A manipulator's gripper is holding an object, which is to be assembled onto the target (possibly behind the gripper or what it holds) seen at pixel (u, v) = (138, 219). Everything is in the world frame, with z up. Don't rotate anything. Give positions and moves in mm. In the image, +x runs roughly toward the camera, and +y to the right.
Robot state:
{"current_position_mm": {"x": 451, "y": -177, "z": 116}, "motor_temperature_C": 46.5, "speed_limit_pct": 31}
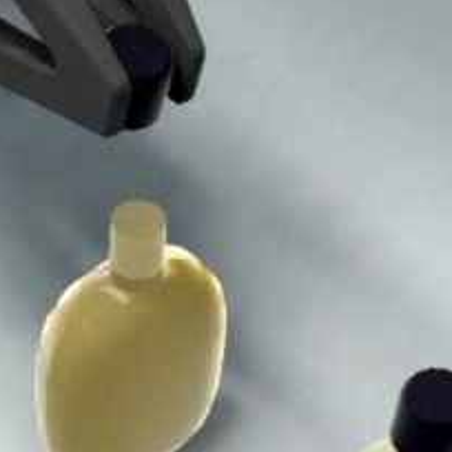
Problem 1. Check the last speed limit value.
31%
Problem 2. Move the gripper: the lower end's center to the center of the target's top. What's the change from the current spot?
{"x": 0, "y": 4, "z": -30}
